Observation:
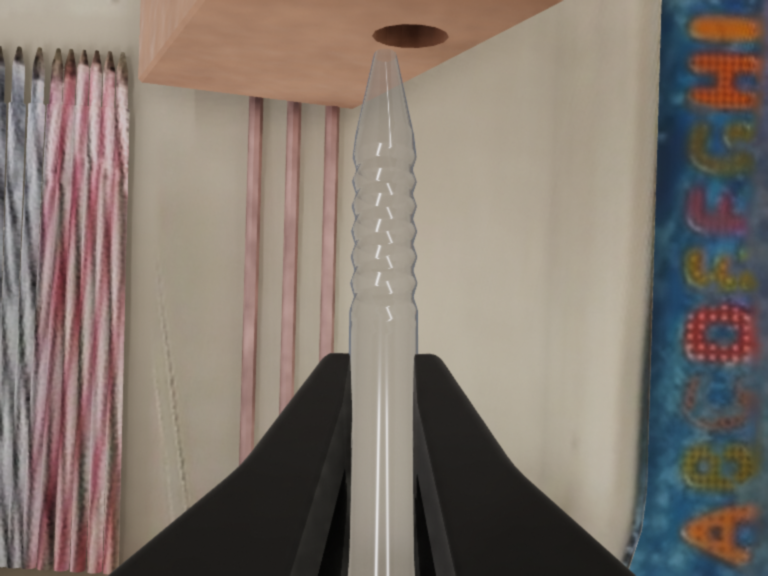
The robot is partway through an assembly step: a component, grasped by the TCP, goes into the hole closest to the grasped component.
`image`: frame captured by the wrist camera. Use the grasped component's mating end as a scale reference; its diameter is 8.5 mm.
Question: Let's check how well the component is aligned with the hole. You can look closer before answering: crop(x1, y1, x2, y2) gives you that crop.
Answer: crop(170, 0, 460, 290)
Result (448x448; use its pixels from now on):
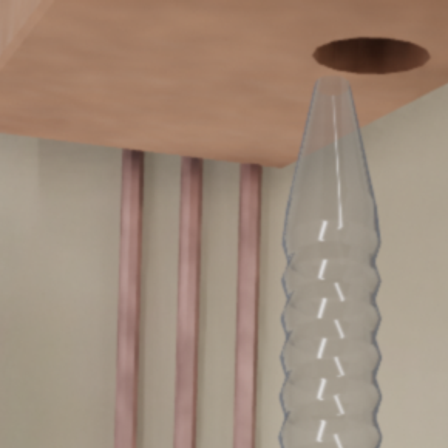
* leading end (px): x=332, y=85
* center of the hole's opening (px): x=371, y=56
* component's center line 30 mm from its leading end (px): x=330, y=357
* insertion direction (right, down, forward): [0.02, -1.00, 0.03]
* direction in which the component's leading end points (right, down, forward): [0.00, -0.94, 0.34]
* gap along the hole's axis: 2.5 mm
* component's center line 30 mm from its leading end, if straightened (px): x=325, y=381
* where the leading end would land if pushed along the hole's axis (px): x=332, y=60
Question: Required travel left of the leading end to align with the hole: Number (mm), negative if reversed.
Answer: -3.9
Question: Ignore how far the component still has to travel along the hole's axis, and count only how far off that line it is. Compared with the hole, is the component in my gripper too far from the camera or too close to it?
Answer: It's too far from the camera.
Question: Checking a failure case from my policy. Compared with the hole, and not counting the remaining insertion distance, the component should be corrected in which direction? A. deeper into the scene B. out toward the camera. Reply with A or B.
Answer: B
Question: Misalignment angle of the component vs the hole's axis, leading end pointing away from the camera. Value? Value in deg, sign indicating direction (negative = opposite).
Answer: 18
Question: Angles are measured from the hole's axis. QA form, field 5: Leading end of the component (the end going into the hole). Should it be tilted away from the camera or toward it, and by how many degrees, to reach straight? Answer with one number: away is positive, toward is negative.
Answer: -18°
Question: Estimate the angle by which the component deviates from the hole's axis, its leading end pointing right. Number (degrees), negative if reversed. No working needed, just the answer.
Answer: -1
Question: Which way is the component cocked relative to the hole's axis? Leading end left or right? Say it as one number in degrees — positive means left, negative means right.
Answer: 1
